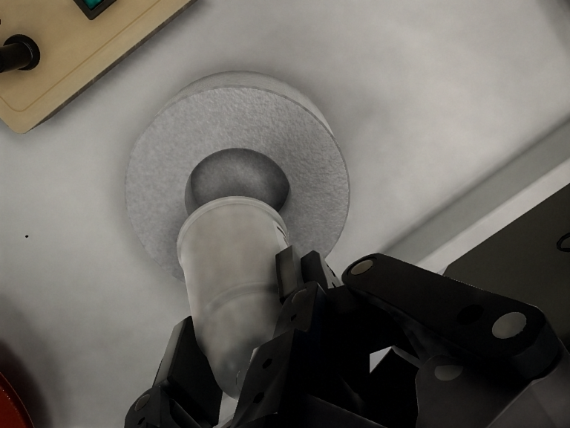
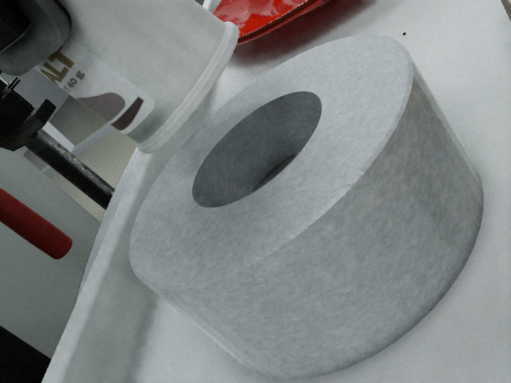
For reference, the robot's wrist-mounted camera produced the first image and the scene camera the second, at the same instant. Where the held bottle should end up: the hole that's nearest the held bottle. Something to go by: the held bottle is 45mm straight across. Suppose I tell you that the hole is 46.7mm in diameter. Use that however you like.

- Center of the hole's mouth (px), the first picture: (238, 199)
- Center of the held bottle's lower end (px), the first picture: (233, 244)
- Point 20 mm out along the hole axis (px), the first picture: (236, 218)
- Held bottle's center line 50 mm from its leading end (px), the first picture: (251, 329)
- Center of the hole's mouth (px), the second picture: (253, 146)
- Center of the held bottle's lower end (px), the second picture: (189, 90)
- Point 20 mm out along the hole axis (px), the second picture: (209, 95)
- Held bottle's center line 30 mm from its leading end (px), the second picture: (100, 22)
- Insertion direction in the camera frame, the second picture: [0.60, 0.66, 0.46]
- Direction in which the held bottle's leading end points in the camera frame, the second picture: [0.75, 0.53, 0.40]
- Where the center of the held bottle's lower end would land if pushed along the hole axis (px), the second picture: (236, 143)
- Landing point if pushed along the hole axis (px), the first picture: (235, 222)

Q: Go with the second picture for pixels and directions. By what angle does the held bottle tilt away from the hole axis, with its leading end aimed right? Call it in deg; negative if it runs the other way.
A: 12

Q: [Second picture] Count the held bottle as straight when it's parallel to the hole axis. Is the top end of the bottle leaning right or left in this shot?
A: Left.

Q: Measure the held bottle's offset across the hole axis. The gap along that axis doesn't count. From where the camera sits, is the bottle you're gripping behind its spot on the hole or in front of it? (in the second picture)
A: Behind

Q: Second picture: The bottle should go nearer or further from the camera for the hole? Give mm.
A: Nearer, 10.3 mm.

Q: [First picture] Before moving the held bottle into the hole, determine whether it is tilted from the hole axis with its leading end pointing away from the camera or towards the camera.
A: Towards

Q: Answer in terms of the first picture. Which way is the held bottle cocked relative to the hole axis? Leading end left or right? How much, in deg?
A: Left, 10 degrees

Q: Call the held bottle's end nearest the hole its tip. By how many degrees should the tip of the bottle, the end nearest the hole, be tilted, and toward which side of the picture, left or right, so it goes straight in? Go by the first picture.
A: 10° to the right
